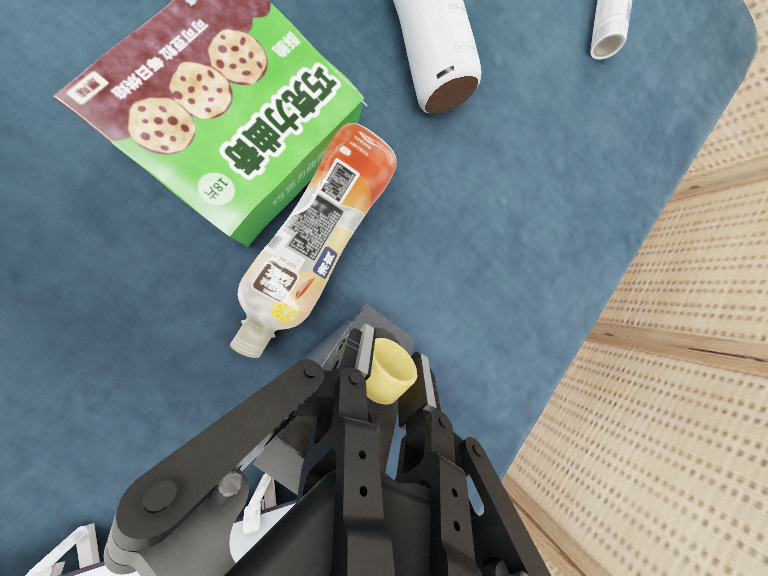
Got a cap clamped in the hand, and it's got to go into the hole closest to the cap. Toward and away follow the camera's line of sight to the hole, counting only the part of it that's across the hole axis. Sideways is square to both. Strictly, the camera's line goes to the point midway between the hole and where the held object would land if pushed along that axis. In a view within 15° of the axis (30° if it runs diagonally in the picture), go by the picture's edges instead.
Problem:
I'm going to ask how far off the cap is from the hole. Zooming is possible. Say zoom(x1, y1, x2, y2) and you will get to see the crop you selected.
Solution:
zoom(280, 310, 430, 460)
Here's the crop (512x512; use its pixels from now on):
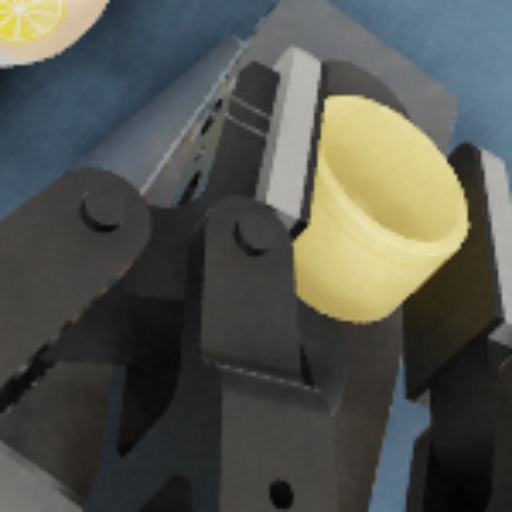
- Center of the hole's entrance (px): (270, 339)
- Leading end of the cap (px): (327, 240)
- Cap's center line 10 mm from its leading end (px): (360, 203)
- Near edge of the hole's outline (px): (214, 398)
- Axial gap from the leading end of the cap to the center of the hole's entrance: 19.5 mm
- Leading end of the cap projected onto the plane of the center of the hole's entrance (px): (267, 302)
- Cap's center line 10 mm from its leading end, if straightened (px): (360, 206)

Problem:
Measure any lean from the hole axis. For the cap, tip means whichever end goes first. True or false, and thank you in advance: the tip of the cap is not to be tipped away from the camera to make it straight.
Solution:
False

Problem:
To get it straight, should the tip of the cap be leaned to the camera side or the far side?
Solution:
Lean it 3° to the far side.

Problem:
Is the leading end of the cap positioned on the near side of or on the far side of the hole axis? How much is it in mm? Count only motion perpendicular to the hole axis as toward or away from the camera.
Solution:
4.7 mm to the far side

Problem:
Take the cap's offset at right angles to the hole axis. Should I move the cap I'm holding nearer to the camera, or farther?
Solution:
I should move it nearer.

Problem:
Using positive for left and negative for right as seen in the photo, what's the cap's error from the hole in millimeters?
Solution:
+4.7 mm
